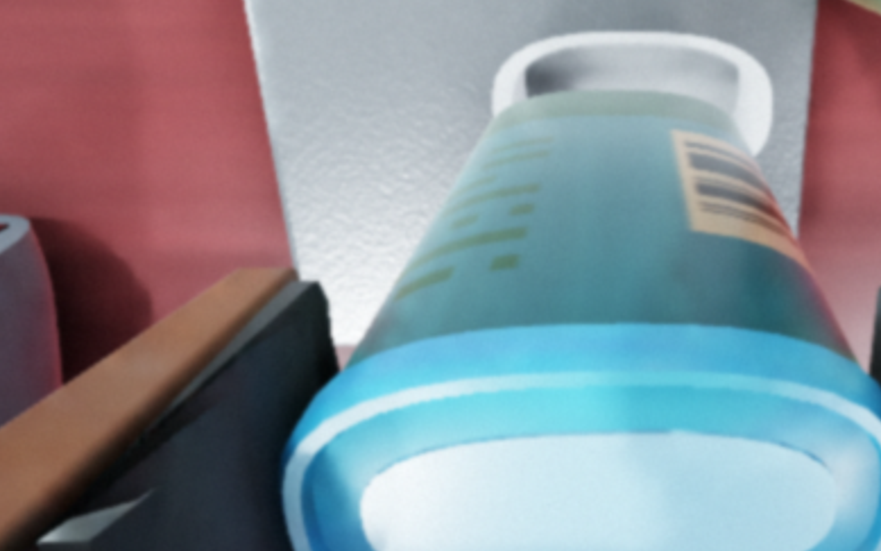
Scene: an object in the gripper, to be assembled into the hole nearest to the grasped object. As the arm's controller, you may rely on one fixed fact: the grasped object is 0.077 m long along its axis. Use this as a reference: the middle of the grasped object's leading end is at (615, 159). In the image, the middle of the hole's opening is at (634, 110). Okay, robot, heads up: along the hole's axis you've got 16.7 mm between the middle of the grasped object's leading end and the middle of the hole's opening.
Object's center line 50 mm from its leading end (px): (610, 315)
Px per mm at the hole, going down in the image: 5.9
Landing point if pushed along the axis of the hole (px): (616, 130)
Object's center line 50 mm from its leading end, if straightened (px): (607, 317)

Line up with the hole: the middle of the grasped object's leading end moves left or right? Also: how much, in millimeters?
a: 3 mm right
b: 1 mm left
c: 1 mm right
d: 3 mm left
a

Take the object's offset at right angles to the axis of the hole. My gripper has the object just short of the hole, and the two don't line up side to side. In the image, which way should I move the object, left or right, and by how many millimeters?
Right, 3 mm

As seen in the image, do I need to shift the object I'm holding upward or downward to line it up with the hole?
upward

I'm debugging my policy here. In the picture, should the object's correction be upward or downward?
Upward
